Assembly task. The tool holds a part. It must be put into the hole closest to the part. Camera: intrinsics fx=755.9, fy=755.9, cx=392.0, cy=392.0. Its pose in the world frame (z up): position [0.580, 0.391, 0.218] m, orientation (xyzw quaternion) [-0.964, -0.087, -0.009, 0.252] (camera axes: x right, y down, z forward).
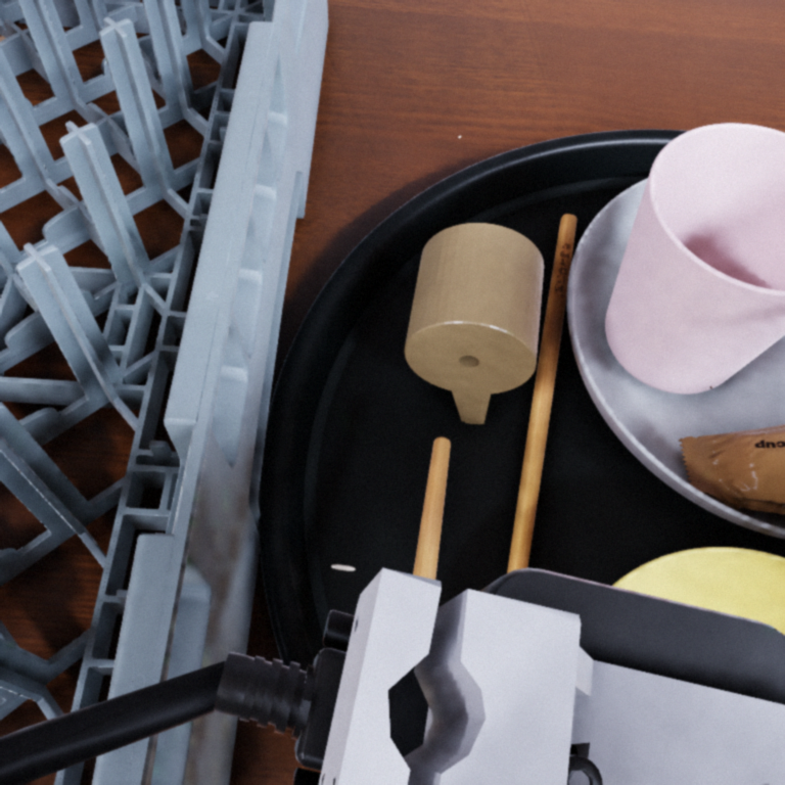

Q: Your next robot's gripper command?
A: Swing the part's back end 7° away from the viewer, pivoting on its leading end. Move the part 5.2 mm to the right and 2.3 mm away from the viewer. Then guide it straight in.

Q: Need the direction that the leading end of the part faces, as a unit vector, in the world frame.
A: [0.00, 0.99, -0.13]

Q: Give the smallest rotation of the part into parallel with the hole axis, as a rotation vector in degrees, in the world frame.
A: [7, 0, 0]

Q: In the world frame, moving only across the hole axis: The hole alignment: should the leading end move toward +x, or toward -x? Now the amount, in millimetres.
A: +x, 5.4 mm
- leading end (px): x=442, y=440
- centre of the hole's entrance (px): x=469, y=361
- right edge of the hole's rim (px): x=479, y=362
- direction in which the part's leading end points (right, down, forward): [0.15, -0.79, 0.60]
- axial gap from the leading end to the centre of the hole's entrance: 33.0 mm
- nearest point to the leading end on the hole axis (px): x=458, y=445
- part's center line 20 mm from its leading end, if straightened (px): x=434, y=497
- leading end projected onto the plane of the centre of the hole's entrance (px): x=454, y=355
